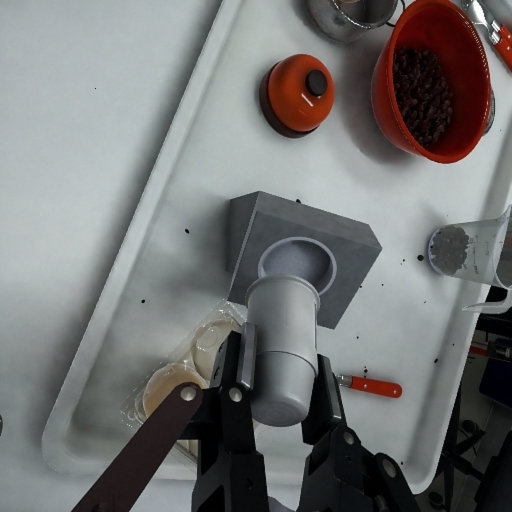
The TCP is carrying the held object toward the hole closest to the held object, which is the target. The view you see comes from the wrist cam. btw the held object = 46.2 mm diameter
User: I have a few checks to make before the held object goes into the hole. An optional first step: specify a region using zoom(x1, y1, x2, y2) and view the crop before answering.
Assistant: zoom(170, 190, 450, 470)
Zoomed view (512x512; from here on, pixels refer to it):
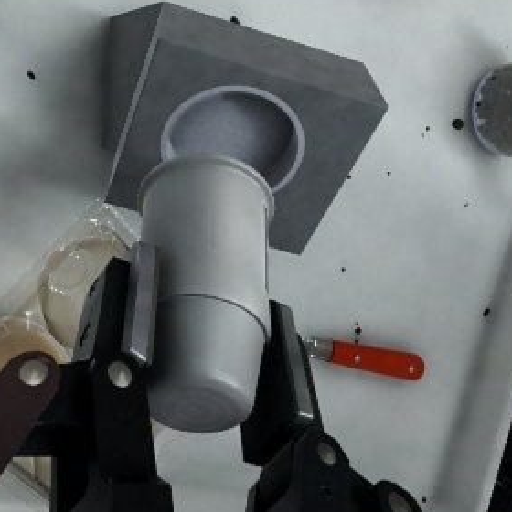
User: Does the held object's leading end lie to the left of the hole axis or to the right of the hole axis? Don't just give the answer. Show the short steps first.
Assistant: Leading end at (205, 203), hole at (231, 149)
Gap along the axis ≈ 32.7 mm
Pushed straight in, it lands at (204, 149)
Its miss has a component of 27.6 px to the left
Scale that way ≈ 2.58 px/mm
Offset = 27.6 / 2.58 = 10.7 mm
Answer: left
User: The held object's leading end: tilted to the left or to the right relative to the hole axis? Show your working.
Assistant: Leading end at (205, 203)
50 mm back along its center line: (198, 333)
If it were straight, that would be at (207, 322)
The difference has a component of 10.5 px to the left
At about 3.72 px/mm, that's 10.5 / 3.72 = 2.8 mm
Its rear end leans asin(2.8 / 50) = 3° that way, so its leading end points to the right
Answer: right
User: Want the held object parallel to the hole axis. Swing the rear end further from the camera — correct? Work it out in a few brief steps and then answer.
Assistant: Leading end at (205, 203)
50 mm back along its center line: (198, 333)
If it were straight, that would be at (207, 322)
The difference has a component of 11.6 px further from the camera
At about 2.5 px/mm, that's 11.6 / 2.5 = 4.6 mm
Its rear end leans asin(4.6 / 50) = 5° that way, so its leading end points nearer to the camera
Answer: no
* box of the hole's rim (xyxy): [166, 91, 298, 200]
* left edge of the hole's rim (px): (166, 152)
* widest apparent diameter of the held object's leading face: 136 px
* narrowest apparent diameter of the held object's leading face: 97 px
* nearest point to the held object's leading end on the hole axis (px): (236, 202)
